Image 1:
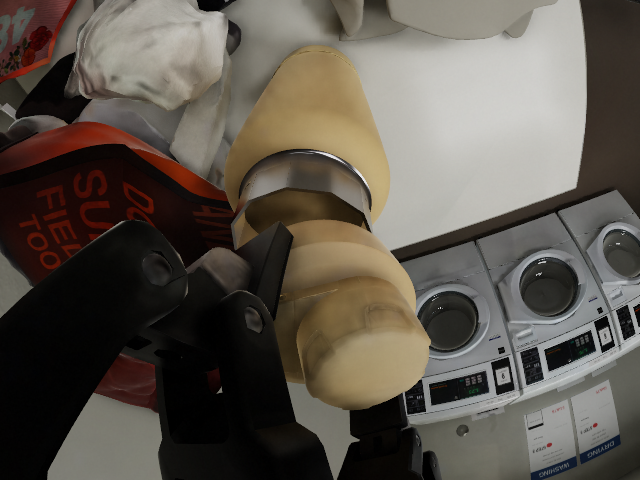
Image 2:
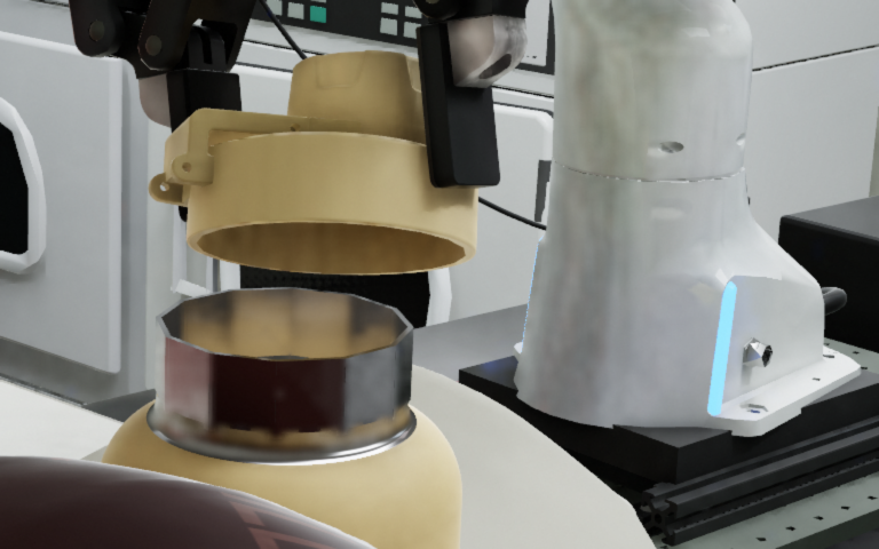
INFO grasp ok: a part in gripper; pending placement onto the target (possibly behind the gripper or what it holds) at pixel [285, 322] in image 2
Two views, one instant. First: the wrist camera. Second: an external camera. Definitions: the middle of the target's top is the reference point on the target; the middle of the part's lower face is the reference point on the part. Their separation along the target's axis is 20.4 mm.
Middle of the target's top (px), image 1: (301, 244)
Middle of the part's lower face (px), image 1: (318, 296)
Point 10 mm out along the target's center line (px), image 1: (300, 263)
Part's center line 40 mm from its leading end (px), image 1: (336, 371)
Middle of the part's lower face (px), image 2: (331, 249)
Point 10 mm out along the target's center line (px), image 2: (286, 282)
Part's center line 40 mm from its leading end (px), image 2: (337, 88)
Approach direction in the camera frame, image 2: [-0.04, 0.96, 0.26]
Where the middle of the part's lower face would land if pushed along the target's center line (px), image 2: (329, 330)
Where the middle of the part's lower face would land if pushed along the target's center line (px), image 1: (319, 258)

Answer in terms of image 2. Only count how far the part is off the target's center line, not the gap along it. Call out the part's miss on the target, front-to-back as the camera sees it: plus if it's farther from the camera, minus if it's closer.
-6.2 mm

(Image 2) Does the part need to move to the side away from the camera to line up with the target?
Yes

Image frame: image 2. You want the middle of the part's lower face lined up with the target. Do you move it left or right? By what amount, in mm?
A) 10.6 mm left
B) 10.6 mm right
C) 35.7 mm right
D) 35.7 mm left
A

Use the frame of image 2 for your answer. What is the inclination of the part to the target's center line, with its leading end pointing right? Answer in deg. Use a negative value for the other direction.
-1

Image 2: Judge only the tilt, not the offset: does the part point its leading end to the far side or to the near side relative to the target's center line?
Near side
